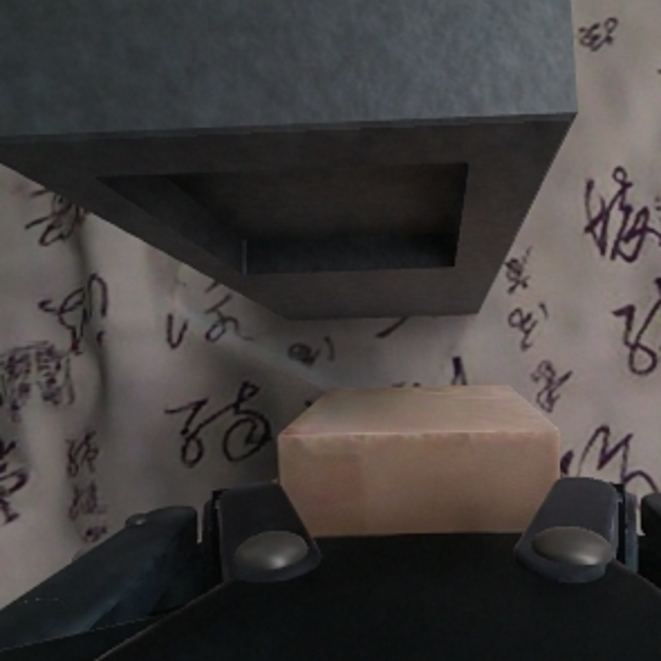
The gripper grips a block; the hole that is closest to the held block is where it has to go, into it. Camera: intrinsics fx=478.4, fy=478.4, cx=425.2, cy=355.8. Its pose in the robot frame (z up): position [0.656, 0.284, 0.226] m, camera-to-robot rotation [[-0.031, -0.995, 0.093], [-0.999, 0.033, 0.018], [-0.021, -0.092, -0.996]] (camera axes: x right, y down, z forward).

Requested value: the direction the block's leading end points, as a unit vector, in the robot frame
[0.98, -0.02, 0.19]
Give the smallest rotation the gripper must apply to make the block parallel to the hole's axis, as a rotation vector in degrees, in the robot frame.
[0, 11, 1]
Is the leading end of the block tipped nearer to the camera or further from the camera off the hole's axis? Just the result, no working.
nearer
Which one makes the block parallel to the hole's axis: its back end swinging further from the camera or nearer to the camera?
nearer
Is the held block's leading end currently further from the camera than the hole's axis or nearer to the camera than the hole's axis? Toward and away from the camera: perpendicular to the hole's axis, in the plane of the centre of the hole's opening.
further
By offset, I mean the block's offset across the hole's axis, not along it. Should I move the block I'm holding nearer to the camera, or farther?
I should move it nearer.
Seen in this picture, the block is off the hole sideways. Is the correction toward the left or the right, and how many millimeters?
Toward the left, 22 mm
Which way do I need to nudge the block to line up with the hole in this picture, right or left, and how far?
Left, 22 mm
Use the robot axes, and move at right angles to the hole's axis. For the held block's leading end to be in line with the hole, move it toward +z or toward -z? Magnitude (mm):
25 mm +z
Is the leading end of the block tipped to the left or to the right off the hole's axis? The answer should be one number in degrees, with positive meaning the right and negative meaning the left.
0
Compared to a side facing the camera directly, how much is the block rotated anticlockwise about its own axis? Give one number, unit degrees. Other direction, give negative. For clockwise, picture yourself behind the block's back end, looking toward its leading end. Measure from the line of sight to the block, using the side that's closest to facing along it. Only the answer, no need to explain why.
0
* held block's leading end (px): [418, 403]
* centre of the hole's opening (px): [323, 234]
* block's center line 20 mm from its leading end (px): [420, 475]
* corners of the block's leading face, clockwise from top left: [274, 435], [328, 387], [509, 384], [561, 429]
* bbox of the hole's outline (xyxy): [92, 161, 469, 274]
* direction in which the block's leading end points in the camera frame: [-0.02, -0.99, -0.10]
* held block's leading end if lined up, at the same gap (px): [325, 407]
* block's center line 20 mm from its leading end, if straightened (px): [421, 479]
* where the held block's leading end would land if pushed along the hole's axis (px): [414, 263]
